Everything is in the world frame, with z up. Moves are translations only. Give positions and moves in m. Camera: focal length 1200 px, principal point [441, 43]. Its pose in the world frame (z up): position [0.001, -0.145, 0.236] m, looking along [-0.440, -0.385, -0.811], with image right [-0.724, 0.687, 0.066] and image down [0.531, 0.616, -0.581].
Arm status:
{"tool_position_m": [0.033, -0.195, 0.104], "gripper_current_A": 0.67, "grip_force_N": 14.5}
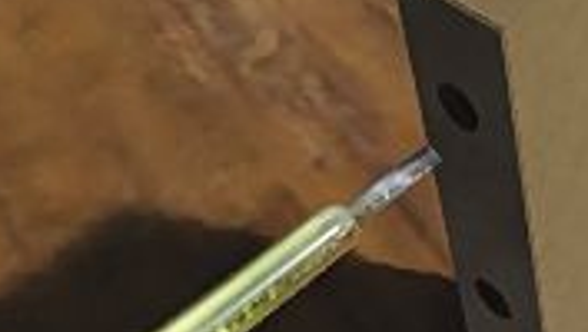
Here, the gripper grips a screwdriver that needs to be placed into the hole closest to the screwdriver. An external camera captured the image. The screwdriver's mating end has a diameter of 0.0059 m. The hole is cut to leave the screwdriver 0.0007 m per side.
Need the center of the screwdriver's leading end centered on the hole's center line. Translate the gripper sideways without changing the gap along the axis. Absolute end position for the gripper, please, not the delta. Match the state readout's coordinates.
[0.033, -0.195, 0.111]

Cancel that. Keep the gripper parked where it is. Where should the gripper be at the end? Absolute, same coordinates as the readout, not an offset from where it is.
[0.033, -0.195, 0.104]
